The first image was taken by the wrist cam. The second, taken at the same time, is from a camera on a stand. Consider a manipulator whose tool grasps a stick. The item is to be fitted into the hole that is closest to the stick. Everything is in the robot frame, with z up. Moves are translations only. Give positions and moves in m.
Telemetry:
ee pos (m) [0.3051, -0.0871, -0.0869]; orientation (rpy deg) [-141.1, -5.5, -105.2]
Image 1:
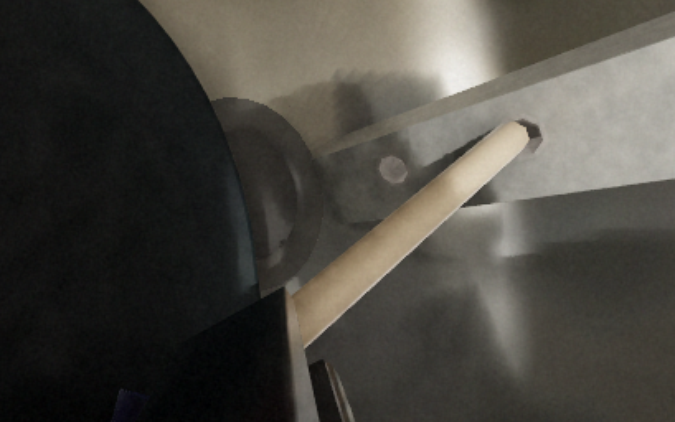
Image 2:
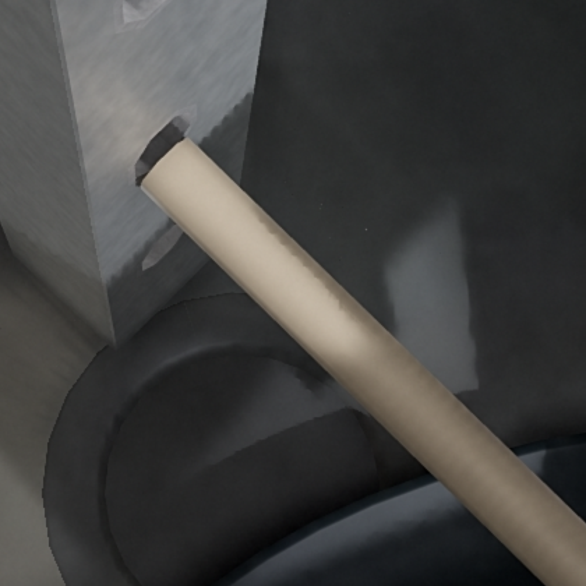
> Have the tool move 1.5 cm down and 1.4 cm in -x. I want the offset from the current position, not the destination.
[-0.0140, 0.0000, -0.0150]
